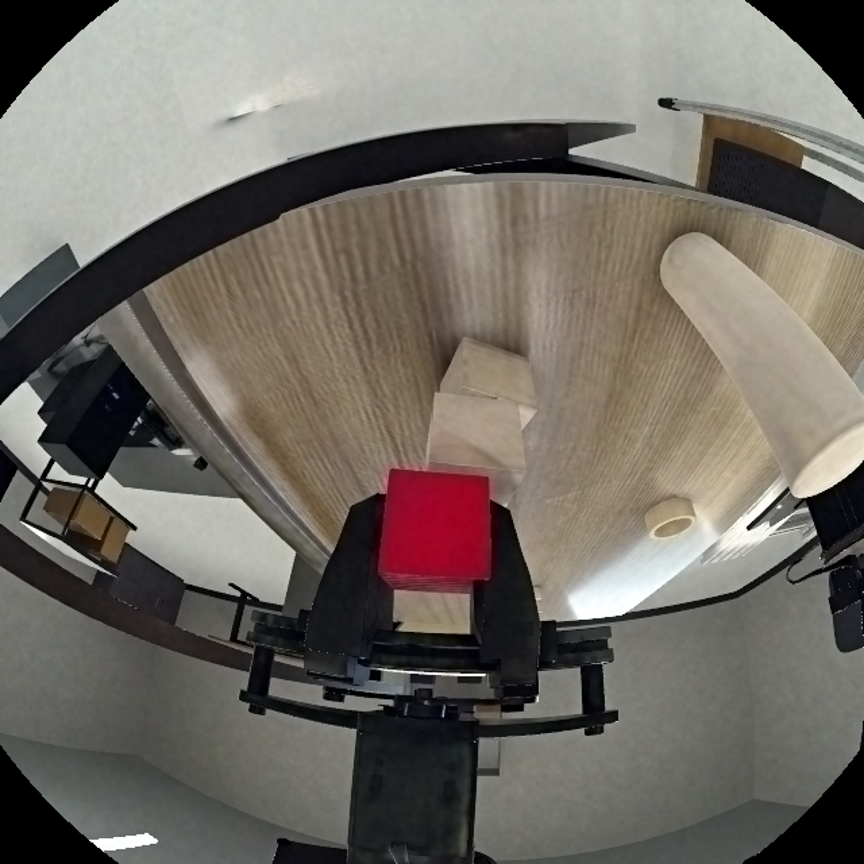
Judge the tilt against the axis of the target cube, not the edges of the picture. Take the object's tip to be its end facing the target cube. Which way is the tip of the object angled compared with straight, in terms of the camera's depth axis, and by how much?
Toward the camera, 7°
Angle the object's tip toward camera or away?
away
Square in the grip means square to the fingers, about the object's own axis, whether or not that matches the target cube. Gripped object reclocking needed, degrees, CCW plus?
+7°
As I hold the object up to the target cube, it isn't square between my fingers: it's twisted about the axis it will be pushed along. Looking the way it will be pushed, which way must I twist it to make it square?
Counterclockwise
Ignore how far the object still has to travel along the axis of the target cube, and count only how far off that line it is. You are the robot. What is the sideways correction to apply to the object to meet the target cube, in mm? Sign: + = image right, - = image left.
+11 mm
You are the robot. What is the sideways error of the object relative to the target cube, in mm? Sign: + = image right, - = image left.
-11 mm
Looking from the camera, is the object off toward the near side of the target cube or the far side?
Near side
